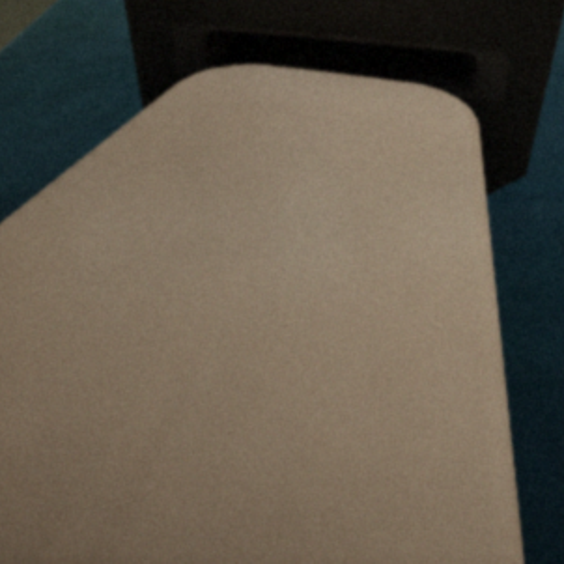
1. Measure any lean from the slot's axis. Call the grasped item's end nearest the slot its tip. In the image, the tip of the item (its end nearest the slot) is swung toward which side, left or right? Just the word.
right
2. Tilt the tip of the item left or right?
Left
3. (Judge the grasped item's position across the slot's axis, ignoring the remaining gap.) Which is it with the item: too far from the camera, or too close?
Too far from the camera, 2.2 mm.
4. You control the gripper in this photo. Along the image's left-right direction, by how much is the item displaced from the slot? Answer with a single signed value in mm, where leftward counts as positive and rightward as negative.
-1.0 mm
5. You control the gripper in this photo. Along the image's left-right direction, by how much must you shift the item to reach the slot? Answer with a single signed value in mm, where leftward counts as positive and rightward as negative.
+1.0 mm
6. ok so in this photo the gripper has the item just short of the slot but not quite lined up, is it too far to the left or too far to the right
too far to the right
